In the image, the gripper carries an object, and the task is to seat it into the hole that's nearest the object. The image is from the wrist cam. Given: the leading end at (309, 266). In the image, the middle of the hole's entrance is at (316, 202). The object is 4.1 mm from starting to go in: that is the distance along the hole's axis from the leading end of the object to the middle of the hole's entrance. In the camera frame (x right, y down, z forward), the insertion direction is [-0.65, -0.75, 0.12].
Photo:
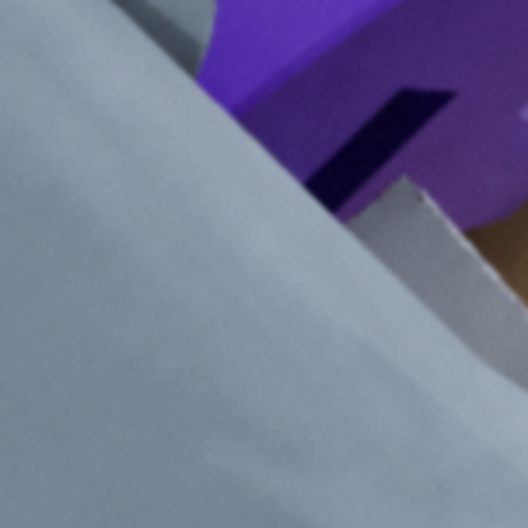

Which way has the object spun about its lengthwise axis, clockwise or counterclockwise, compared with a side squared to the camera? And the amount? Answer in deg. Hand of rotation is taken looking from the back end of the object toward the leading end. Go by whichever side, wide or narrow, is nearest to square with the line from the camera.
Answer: counterclockwise, 6.6 degrees
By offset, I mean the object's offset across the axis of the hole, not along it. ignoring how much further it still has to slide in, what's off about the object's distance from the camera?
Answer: it's too close
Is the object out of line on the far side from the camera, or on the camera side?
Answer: On the camera side, 3 mm.
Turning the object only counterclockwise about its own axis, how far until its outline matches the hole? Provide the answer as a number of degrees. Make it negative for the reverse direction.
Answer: +13.0
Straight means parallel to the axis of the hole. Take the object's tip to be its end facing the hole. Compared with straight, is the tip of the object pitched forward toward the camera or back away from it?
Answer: The tip is pitched back away from the camera.
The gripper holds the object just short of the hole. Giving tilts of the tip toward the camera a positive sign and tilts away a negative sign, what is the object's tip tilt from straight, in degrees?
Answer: -3.8°
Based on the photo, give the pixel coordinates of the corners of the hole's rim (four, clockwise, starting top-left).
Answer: (166, 318), (401, 88), (459, 91), (240, 304)
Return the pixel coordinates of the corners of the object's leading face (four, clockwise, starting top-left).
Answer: (192, 349), (397, 167), (420, 186), (226, 359)
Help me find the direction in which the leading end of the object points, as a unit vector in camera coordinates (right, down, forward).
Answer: [-0.65, -0.74, 0.18]
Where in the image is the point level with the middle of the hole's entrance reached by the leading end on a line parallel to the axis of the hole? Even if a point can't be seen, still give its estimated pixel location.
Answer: (275, 225)
